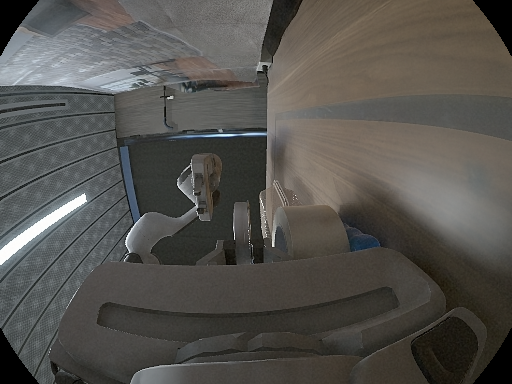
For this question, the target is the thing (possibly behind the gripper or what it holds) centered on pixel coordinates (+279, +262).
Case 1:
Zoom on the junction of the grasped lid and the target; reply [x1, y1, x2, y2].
[140, 110, 400, 370]
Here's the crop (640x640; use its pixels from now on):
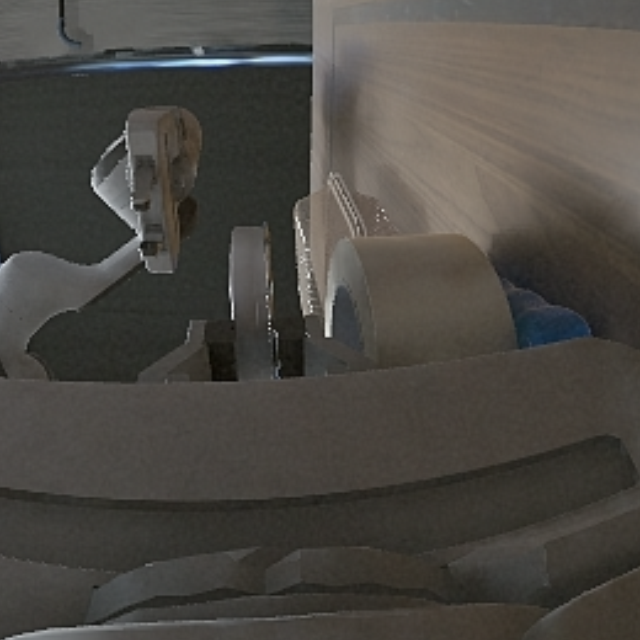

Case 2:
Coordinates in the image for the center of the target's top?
[344, 376]

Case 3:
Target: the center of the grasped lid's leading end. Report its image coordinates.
[272, 326]

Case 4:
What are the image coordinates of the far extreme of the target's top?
[325, 371]

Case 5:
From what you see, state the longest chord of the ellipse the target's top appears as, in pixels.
276

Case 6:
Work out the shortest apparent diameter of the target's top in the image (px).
51

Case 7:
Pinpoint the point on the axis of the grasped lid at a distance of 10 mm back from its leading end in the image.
[248, 327]

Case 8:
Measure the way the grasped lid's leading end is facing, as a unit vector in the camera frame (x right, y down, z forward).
[1.00, -0.04, 0.07]

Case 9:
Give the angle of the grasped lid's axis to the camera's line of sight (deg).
88

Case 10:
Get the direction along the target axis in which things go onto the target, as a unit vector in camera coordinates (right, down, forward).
[1.00, -0.02, 0.07]

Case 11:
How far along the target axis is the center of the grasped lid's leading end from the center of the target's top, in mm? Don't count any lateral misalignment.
29 mm

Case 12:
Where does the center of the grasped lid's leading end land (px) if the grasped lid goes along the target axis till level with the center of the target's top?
[342, 323]

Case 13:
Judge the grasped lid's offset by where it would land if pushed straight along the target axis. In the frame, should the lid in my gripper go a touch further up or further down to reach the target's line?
down
